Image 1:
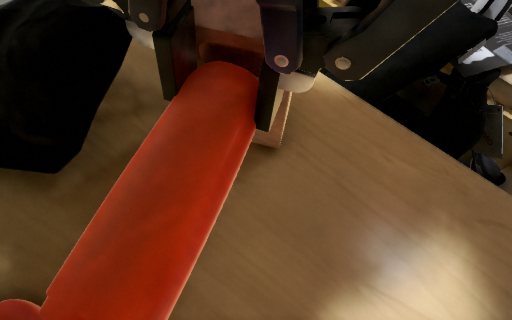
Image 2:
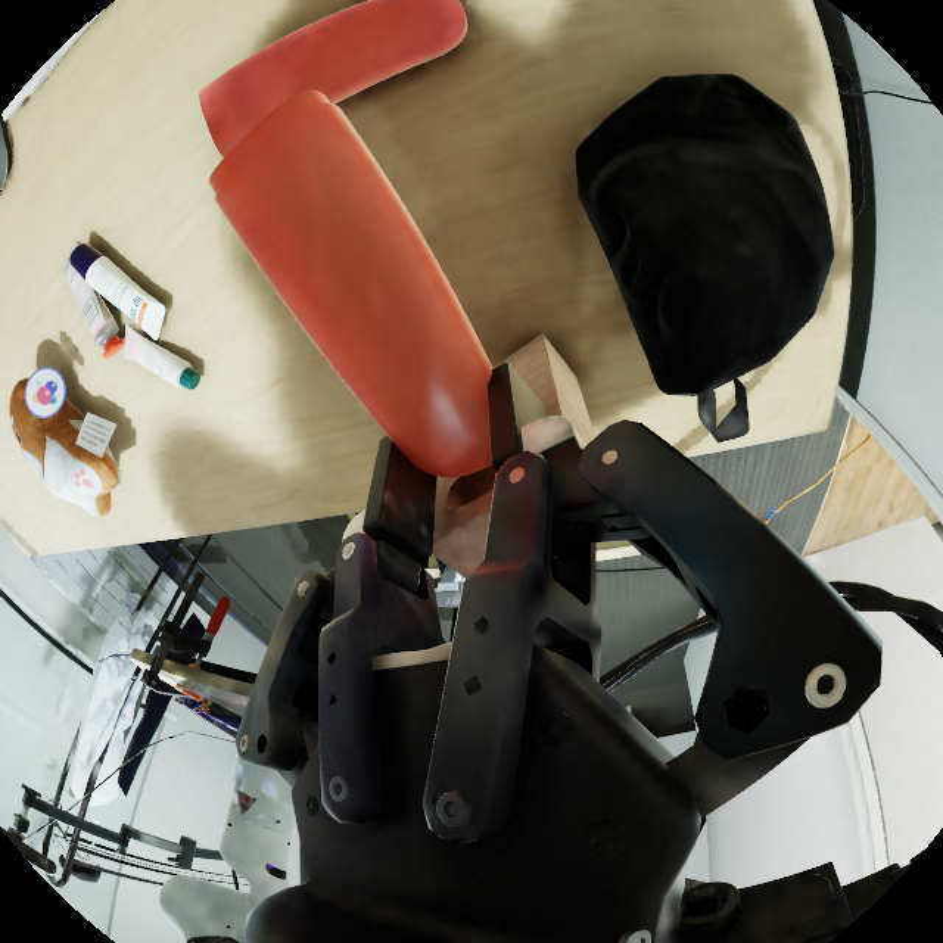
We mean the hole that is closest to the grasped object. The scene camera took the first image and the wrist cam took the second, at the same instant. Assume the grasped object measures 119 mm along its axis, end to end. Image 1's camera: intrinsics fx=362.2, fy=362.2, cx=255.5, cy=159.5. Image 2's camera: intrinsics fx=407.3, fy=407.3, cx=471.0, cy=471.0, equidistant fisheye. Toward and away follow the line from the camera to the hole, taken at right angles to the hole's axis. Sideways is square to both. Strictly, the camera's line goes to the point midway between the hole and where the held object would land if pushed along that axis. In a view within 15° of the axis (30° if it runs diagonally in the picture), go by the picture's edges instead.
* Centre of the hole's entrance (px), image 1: (237, 60)
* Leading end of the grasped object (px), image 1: (239, 70)
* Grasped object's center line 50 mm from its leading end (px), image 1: (185, 166)
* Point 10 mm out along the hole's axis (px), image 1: (231, 78)
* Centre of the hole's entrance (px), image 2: (487, 473)
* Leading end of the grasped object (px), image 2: (479, 464)
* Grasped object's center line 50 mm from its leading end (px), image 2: (391, 329)
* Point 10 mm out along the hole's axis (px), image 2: (466, 453)
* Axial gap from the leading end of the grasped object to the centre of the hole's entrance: 2.4 mm
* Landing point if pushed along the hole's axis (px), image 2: (484, 469)
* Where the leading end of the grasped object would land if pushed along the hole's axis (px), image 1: (240, 66)
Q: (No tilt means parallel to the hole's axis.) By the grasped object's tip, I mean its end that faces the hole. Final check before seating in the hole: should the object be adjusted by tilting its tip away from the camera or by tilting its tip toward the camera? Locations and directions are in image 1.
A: It should be adjusted by tilting its tip 6° away from the camera.
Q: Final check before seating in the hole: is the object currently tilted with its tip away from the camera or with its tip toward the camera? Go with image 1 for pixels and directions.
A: It is tilted with its tip 6° toward the camera.
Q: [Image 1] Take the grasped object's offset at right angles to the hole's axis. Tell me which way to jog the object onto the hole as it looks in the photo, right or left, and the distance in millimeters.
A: Left, 2.3 millimeters
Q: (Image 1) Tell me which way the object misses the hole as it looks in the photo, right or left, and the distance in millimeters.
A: Right, 2.3 millimeters
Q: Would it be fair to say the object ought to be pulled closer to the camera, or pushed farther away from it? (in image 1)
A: pulled
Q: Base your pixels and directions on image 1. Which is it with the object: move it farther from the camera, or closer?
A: Move it closer to the camera, 3.0 mm.
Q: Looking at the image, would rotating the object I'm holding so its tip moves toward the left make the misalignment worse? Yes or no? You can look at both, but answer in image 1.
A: No
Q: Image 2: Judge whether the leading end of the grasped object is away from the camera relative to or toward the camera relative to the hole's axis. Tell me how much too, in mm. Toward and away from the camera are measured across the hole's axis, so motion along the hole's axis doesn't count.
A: Away, 3.8 mm
